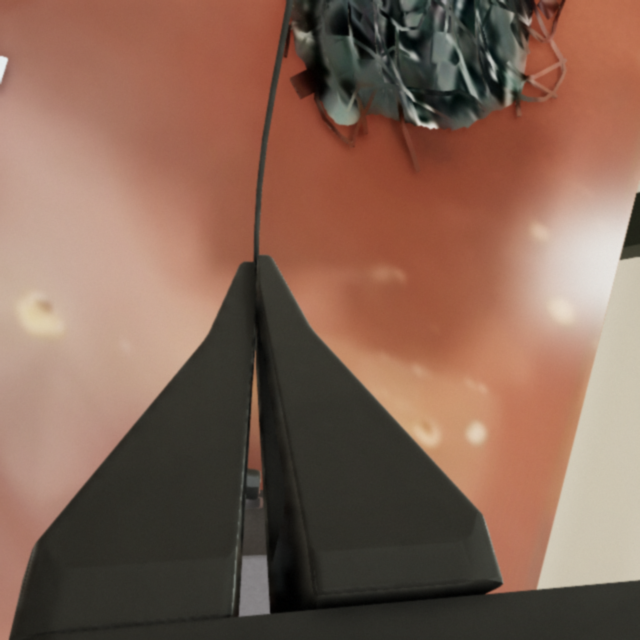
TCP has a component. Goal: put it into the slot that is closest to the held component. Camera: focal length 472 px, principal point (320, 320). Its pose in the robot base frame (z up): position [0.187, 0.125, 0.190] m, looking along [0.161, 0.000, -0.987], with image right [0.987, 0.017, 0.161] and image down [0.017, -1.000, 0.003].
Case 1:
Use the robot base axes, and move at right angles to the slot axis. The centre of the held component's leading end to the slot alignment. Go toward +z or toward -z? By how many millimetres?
1.5 mm +z

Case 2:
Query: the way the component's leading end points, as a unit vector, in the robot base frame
[-0.04, -0.86, -0.50]

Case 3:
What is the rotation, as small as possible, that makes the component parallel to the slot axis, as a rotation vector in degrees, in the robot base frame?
[-10, -1, 2]

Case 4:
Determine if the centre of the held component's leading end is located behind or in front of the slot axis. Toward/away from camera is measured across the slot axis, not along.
behind

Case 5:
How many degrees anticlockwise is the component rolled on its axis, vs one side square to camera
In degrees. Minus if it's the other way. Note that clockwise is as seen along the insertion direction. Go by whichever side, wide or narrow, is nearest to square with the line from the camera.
-8

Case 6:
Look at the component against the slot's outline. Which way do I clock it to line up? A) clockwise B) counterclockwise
B

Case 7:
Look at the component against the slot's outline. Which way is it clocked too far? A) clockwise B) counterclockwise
A

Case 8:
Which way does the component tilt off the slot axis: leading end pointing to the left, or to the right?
left

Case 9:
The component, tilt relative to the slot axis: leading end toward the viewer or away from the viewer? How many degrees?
10° away

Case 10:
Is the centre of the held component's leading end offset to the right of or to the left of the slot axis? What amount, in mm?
0.3 mm right

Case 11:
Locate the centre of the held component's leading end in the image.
(241, 495)

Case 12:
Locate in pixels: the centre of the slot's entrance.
(240, 502)

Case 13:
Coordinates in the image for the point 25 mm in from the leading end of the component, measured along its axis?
(246, 437)

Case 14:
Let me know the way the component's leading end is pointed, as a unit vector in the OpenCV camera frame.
[-0.14, 0.86, 0.49]

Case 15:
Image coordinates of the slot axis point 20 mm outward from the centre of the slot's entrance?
(241, 449)

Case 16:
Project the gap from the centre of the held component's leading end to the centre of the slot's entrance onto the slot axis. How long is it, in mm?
1.5 mm

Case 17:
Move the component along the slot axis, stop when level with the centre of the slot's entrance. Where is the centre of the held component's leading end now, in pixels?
(241, 499)
